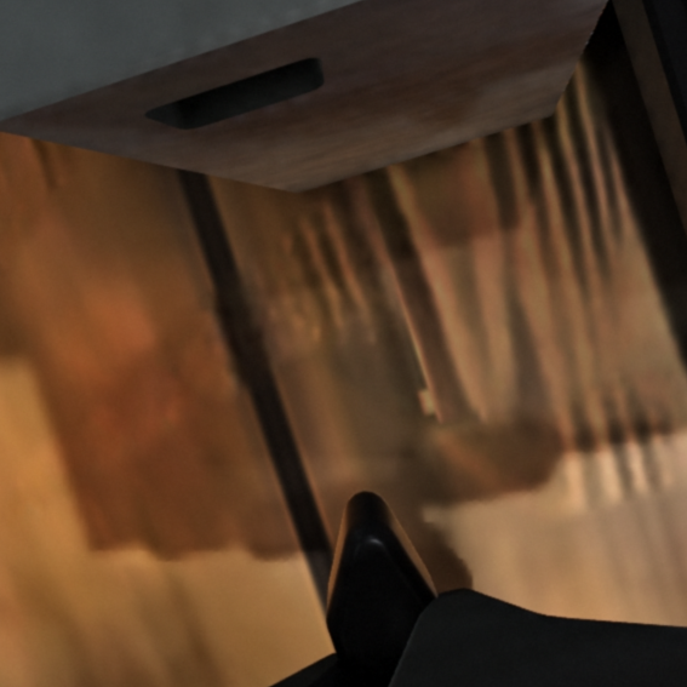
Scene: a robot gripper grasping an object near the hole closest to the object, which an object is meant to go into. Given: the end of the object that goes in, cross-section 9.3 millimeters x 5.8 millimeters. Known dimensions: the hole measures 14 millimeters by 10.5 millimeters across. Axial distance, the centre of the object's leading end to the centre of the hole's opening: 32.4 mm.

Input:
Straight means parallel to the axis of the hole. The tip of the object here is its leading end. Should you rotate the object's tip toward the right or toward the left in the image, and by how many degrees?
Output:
Toward the left, 3°
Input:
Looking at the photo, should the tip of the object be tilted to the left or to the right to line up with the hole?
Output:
To the left.
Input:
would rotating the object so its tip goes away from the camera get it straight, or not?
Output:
yes
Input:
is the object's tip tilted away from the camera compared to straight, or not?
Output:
no
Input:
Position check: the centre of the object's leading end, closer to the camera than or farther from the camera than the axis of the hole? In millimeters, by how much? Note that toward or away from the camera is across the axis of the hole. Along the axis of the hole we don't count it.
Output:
4.1 mm closer
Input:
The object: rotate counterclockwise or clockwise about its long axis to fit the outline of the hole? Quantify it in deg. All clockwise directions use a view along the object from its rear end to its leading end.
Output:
4° counterclockwise
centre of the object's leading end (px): (360, 502)
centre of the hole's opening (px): (245, 96)
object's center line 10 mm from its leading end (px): (386, 615)
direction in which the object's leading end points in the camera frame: [-0.20, -0.95, -0.25]
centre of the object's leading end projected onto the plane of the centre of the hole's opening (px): (235, 85)
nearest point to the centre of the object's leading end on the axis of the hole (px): (363, 487)
